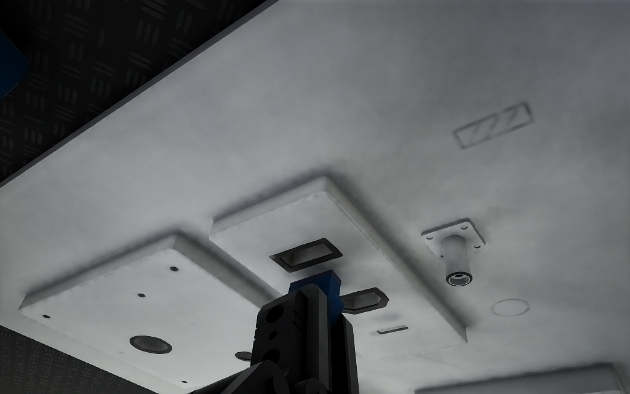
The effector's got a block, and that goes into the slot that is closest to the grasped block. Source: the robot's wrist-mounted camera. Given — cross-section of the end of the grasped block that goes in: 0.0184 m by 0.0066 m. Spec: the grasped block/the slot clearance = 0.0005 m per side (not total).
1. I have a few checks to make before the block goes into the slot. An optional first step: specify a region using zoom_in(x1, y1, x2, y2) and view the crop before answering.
zoom_in(260, 220, 380, 340)
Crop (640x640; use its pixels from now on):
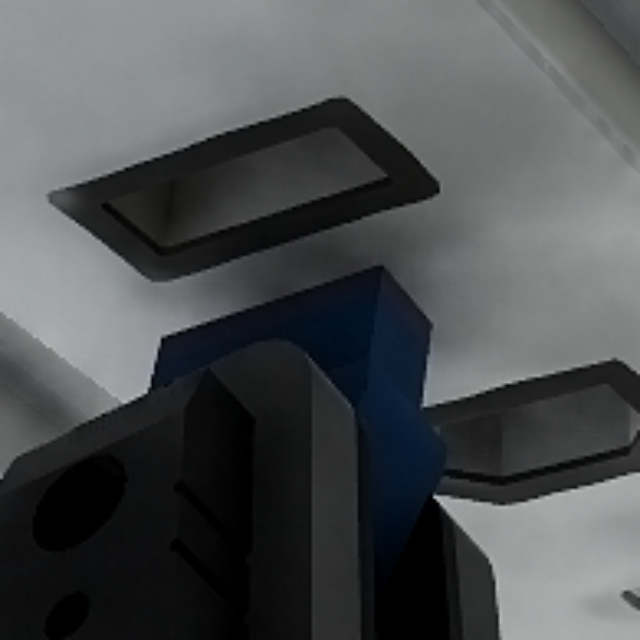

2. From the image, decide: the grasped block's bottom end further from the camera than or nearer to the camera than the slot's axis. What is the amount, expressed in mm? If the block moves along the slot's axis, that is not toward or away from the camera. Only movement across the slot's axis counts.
further, 9.7 mm

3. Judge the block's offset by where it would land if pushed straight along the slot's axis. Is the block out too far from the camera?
Yes

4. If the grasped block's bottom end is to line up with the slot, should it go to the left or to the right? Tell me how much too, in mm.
left, 4.3 mm

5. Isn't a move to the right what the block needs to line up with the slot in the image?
No

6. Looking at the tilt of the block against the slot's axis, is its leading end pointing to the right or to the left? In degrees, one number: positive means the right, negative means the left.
4.1

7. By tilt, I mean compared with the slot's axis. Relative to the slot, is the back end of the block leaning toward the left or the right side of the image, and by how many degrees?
Toward the left side, 4.1 degrees

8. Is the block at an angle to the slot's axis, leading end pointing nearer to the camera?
no

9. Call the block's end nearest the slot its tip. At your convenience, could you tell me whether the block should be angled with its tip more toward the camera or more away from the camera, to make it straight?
Toward
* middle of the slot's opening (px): (244, 194)
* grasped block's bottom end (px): (294, 331)
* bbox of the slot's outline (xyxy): [109, 129, 390, 253]
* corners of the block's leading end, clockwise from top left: (159, 337), (382, 264), (433, 324), (212, 393)
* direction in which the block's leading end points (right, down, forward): [0.14, -0.63, 0.76]
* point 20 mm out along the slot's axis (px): (214, 465)
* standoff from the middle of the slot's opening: 4.2 mm
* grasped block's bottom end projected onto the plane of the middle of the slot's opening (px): (299, 278)
